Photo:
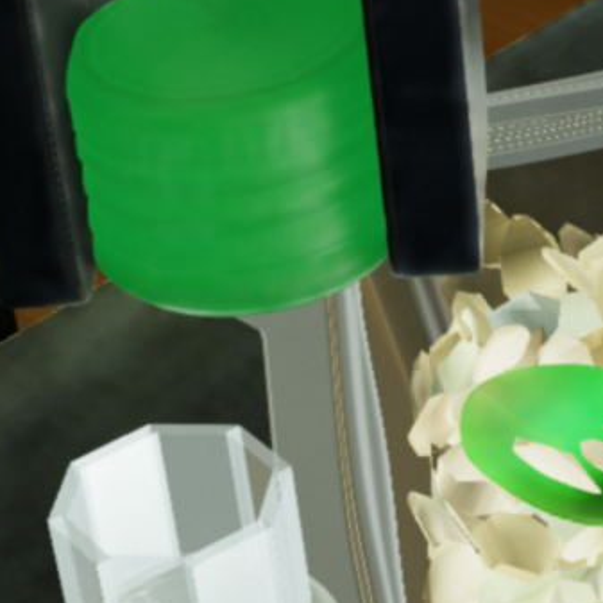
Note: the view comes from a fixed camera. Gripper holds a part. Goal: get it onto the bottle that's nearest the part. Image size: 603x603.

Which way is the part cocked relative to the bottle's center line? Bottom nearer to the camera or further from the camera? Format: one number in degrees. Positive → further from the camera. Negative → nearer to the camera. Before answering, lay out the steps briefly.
Bottom at (257, 239)
10 mm back along its center line: (238, 124)
If it were straight, that would be at (239, 127)
The difference has a component of 3.0 px further from the camera
At about 6.85 px/mm, that's 3.0 / 6.85 = 0.4 mm
Its upper end leans asin(0.4 / 10) = 2° that way, so its bottom points nearer to the camera
Final answer: -2
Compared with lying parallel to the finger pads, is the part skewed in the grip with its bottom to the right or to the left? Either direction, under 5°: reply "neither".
neither
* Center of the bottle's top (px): (169, 493)
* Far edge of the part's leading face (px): (241, 161)
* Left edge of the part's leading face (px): (96, 267)
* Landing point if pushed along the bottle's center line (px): (293, 474)
